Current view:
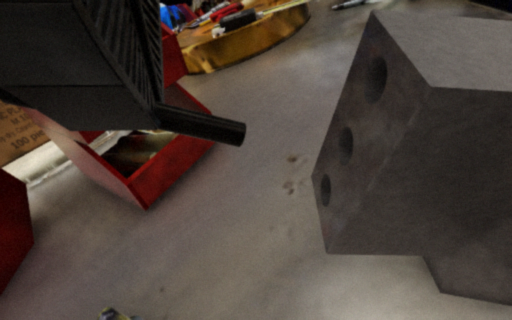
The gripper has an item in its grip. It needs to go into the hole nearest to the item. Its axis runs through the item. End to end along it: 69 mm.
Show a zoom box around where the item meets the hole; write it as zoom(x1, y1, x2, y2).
zoom(130, 10, 390, 270)
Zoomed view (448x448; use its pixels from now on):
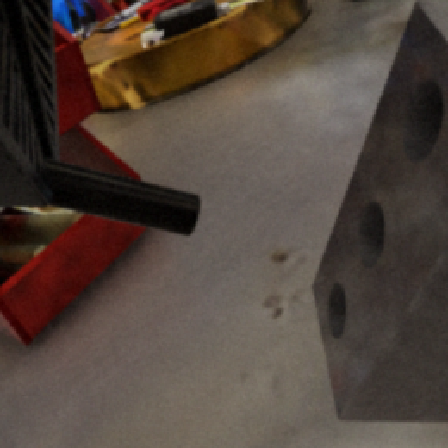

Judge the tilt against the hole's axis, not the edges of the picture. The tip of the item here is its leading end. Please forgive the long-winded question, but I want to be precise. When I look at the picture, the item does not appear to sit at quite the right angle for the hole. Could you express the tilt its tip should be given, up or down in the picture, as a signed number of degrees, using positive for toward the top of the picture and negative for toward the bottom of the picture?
+10°

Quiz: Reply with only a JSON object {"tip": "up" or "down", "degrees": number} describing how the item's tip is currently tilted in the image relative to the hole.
{"tip": "down", "degrees": 10}
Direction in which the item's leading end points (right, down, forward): [0.95, 0.20, 0.23]
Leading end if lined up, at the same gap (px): x=195, y=226
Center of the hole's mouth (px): x=370, y=234
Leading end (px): x=195, y=216

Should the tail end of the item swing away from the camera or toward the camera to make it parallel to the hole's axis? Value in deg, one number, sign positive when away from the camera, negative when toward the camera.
9

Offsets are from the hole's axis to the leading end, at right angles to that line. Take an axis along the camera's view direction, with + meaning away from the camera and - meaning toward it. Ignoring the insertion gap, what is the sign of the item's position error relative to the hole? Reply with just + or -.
+
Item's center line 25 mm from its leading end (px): x=64, y=186
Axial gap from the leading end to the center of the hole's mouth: 34 mm
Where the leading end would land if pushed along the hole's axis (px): x=364, y=224
